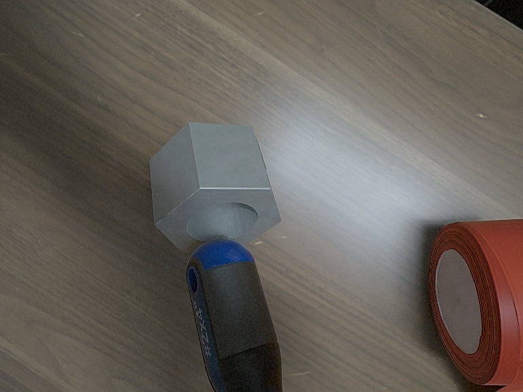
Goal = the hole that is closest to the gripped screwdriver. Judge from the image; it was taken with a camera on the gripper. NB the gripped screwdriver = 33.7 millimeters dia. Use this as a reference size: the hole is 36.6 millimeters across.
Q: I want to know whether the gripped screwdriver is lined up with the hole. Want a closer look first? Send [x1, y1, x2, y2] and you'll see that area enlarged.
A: [50, 112, 330, 392]
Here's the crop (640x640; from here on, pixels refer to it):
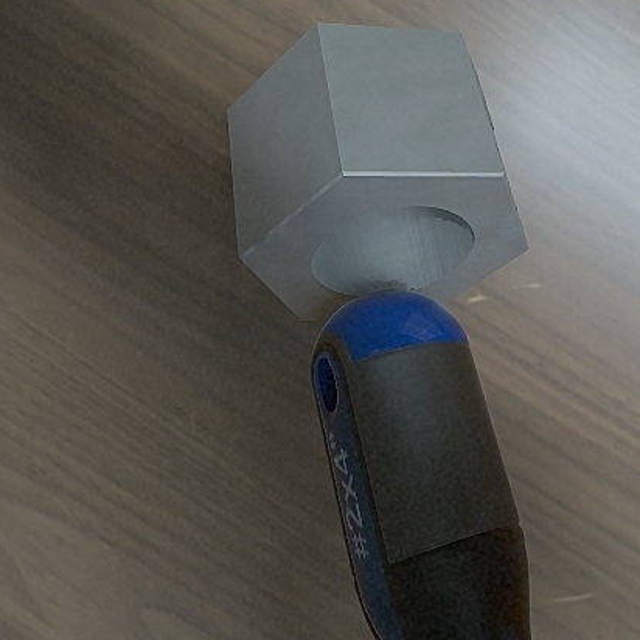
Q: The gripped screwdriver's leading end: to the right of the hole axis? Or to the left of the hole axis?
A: Left
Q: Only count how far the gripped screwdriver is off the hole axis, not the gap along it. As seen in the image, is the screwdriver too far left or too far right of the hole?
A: Too far left
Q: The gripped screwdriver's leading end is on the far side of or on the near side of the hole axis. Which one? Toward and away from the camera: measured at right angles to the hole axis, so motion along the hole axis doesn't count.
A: Far side
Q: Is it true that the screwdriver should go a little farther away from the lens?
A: No
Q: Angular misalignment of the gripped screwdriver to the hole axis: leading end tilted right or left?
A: Left
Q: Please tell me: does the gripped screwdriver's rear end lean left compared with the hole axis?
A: No
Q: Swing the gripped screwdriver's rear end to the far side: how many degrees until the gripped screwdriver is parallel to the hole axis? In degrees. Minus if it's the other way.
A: -10
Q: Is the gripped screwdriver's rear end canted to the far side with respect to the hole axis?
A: Yes
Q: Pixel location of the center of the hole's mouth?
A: (394, 254)
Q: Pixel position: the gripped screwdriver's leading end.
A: (375, 298)
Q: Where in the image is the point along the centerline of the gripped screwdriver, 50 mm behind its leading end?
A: (434, 538)
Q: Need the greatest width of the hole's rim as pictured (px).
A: 166 px
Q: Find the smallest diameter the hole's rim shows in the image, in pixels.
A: 85 px
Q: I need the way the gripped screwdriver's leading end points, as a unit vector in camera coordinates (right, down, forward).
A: [-0.28, -0.88, 0.39]
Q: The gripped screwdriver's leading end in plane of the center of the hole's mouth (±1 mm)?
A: No
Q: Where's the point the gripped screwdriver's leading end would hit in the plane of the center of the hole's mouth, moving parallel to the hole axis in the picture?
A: (369, 263)
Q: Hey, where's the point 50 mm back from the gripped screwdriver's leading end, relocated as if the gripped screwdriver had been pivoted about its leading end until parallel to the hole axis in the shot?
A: (417, 536)
